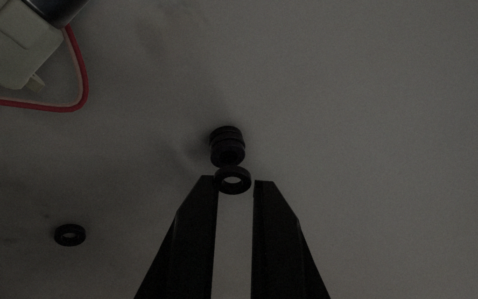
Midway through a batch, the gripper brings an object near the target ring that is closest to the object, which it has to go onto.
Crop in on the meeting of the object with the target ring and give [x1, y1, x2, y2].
[160, 130, 270, 240]
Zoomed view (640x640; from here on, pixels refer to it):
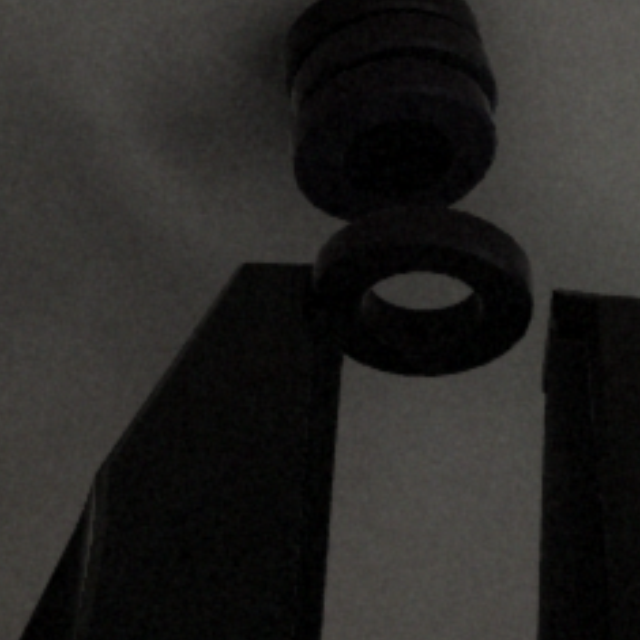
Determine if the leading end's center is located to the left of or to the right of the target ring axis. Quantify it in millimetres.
0 mm
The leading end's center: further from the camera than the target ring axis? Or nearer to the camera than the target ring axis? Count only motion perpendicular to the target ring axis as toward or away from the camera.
nearer
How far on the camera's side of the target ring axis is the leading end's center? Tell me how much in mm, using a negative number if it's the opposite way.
3
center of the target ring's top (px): (397, 160)
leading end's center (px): (422, 273)
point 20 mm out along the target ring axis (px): (477, 509)
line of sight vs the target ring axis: 48°
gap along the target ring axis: 10 mm
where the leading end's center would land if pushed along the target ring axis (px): (385, 113)
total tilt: 11°
